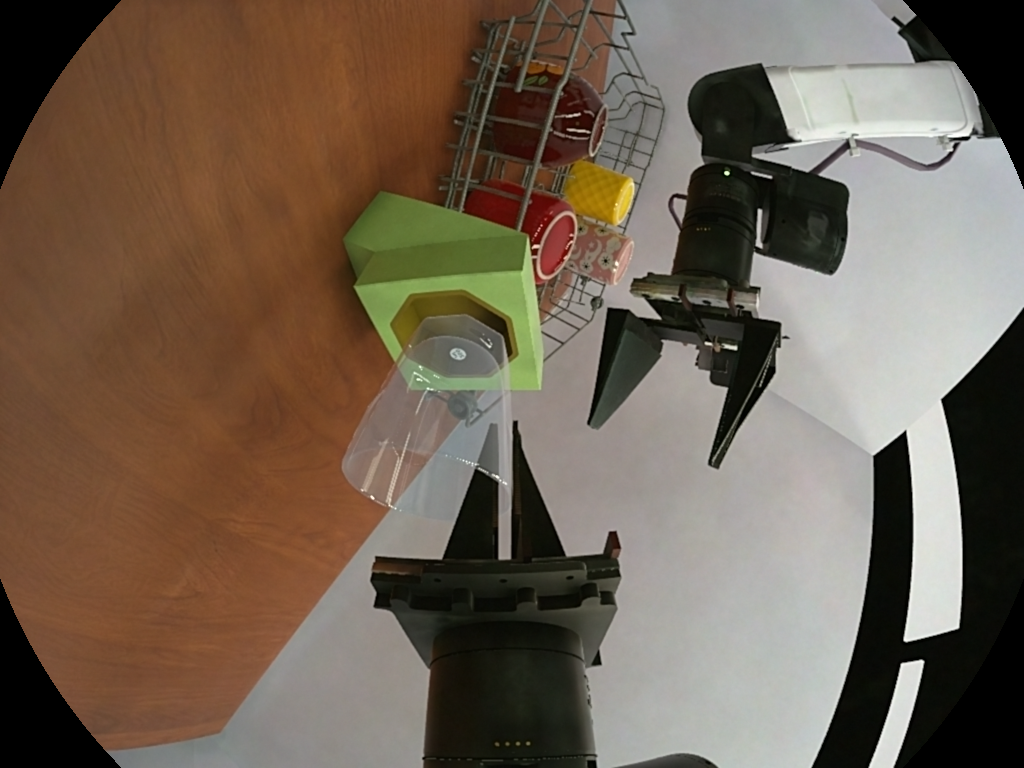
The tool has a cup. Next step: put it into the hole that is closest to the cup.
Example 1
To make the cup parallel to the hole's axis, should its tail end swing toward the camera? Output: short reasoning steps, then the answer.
Leading end at (458, 351)
50 mm back along its center line: (442, 418)
If it were straight, that would be at (441, 421)
The difference has a component of 3.1 px toward the camera
At about 0.9 px/mm, that's 3.1 / 0.9 = 3.4 mm
Its tail end leans asin(3.4 / 50) = 4° that way, so its leading end points away from the camera
So: No
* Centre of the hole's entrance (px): (453, 339)
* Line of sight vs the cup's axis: 46°
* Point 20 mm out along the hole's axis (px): (447, 363)
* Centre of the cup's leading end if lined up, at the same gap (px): (450, 350)
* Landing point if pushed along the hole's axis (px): (461, 341)
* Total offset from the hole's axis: 4.9 mm
